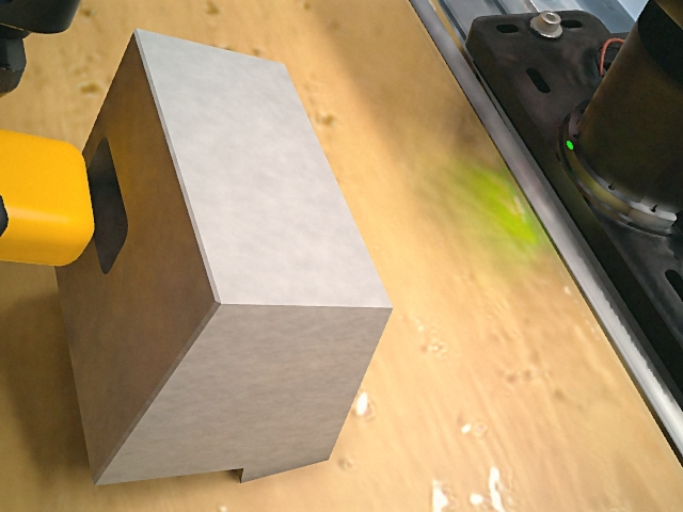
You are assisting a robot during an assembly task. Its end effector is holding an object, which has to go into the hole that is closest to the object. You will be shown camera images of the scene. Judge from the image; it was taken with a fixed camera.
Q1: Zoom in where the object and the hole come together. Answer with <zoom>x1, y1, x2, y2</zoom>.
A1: <zoom>0, 110, 300, 410</zoom>
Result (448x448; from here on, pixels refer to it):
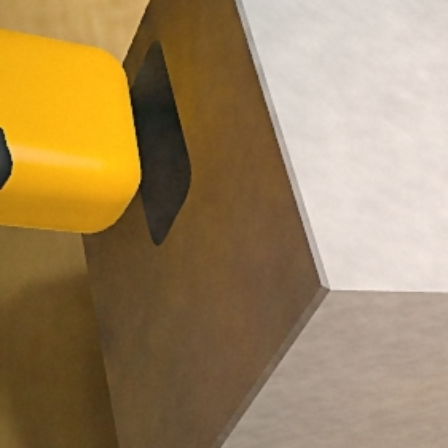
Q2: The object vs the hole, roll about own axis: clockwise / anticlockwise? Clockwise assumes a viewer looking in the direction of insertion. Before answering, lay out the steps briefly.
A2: Across its leading end, its midline runs from [115, 83] to [134, 209]
Matched to the hole, that would run from [113, 86] to [136, 205]
So it's rolled about 4° clockwise
Answer: clockwise
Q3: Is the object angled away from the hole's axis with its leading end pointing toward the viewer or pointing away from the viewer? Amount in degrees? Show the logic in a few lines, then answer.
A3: If it were straight, the object would be seen about 72° from end-on
It's seen about 70° from end-on
Its rear end leans 72 - 70 = 2° toward the viewer, so its leading end points away from the viewer
Answer: away, 2°
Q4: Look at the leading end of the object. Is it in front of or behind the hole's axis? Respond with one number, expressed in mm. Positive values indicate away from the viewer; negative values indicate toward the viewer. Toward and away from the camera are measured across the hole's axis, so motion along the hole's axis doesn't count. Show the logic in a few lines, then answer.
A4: Leading end at [124, 144], hole at [155, 142]
Gap along the axis ≈ 5.2 mm
Pushed straight in, it lands at [156, 147]
Its miss has a component of 0.7 px toward the viewer
Scale that way ≈ 2.11 px/mm
Offset = 0.7 / 2.11 = 0.3 mm
Answer: -0.3
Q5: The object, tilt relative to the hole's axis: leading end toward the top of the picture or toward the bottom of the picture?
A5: down
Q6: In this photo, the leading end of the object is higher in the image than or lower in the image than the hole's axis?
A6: lower
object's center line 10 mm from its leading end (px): [62, 134]
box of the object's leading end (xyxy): [103, 66, 147, 223]
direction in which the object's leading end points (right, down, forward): [0.78, 0.11, 0.62]
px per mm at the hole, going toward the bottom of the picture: 6.0
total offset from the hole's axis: 0.9 mm
